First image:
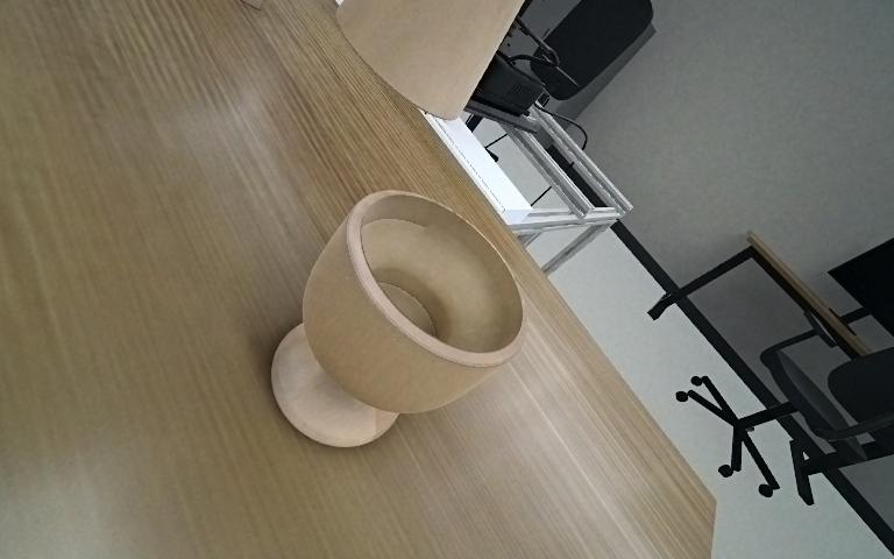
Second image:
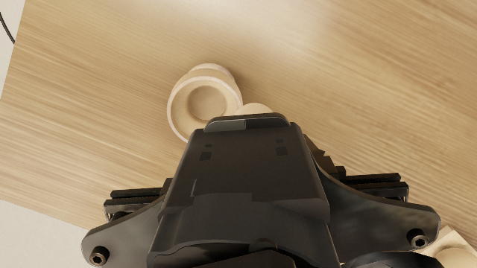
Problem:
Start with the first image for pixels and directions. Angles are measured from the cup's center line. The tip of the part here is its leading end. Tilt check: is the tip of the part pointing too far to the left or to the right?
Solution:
left
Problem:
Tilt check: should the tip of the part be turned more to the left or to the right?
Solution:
right
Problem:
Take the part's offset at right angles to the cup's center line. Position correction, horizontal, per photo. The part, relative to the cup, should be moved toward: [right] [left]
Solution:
Right
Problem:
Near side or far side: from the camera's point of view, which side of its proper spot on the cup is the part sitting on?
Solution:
Far side
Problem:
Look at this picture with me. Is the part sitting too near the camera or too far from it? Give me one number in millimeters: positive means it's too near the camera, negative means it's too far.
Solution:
-2.4 mm
